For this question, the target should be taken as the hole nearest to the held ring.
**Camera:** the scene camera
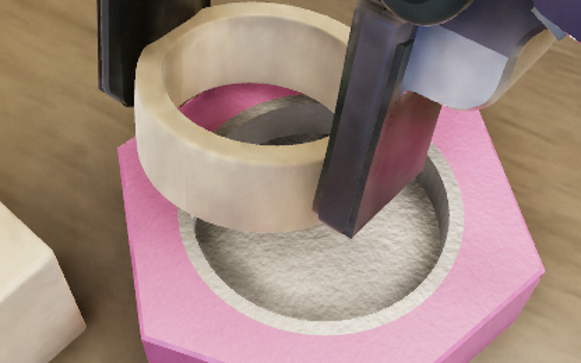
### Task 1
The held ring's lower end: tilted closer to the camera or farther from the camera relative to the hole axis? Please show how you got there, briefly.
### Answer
Lower end at (257, 144)
10 mm back along its center line: (263, 98)
If it were straight, that would be at (257, 107)
The difference has a component of 9.8 px farther from the camera
At about 4.9 px/mm, that's 9.8 / 4.9 = 2.0 mm
Its back end leans asin(2.0 / 10) = 12° that way, so its lower end points closer to the camera
Answer: Closer
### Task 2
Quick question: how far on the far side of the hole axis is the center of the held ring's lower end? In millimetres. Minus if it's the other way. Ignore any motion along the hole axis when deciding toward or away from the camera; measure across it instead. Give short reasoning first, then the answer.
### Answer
Lower end at (257, 144), hole at (319, 204)
Gap along the axis ≈ 5.2 mm
Pushed straight in, it lands at (257, 161)
Its miss has a component of 39.8 px farther from the camera
Scale that way ≈ 4.84 px/mm
Offset = 39.8 / 4.84 = 8.2 mm
Answer: 8.2
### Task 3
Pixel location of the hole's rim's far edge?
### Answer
(321, 103)
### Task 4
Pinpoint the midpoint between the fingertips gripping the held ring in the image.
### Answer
(253, 135)
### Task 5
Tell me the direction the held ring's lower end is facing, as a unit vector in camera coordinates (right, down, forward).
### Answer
[-0.05, 0.67, 0.74]
